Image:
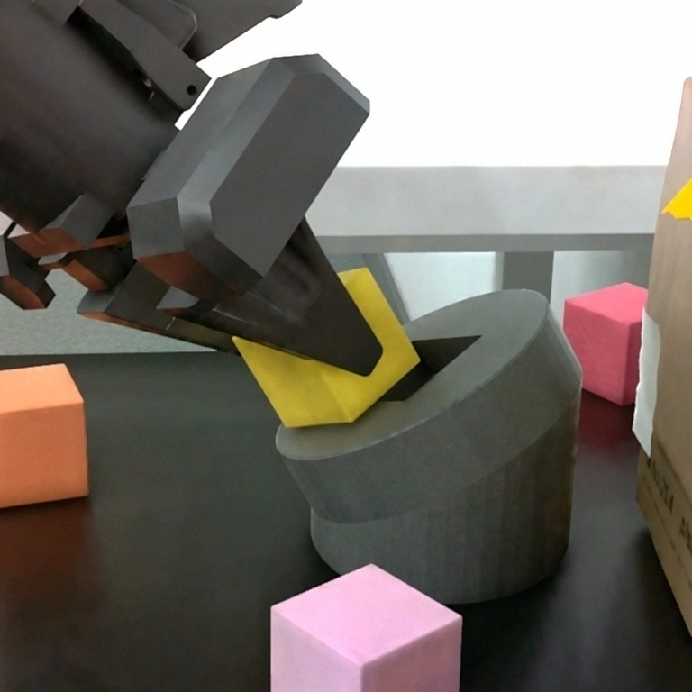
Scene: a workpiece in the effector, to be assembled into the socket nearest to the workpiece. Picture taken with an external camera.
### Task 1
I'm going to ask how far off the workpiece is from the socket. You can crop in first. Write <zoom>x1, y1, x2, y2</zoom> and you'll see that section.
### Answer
<zoom>140, 210, 550, 620</zoom>
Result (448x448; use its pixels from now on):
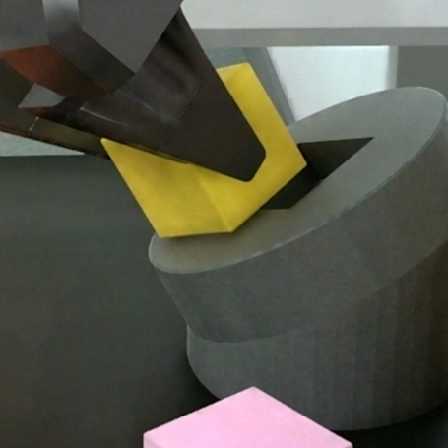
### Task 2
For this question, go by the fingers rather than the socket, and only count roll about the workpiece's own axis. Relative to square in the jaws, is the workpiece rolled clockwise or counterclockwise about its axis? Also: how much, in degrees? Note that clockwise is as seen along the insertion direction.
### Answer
10° counterclockwise
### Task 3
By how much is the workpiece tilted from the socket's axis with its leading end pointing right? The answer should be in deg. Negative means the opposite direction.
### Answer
1
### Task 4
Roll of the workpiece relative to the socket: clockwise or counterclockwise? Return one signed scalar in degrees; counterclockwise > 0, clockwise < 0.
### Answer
5
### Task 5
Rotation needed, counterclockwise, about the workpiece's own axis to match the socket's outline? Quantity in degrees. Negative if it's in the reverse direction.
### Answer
-5
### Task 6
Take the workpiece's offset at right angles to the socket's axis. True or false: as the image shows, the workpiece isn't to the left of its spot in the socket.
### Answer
False
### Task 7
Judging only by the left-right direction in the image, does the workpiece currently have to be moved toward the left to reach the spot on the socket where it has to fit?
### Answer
No
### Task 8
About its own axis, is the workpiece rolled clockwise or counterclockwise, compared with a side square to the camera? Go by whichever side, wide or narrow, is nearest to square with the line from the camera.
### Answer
counterclockwise
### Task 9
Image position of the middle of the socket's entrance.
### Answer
[294, 174]
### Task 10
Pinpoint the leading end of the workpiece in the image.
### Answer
[233, 203]
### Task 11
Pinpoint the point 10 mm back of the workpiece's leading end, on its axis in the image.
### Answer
[216, 174]
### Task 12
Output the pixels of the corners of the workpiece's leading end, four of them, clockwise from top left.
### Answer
[160, 241], [234, 175], [308, 164], [233, 234]
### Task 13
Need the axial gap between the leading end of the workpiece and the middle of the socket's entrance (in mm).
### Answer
1.0
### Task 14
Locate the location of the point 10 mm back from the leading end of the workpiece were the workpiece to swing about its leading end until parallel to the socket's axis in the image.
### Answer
[217, 174]
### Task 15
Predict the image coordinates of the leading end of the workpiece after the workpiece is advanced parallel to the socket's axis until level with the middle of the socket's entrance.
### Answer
[235, 206]
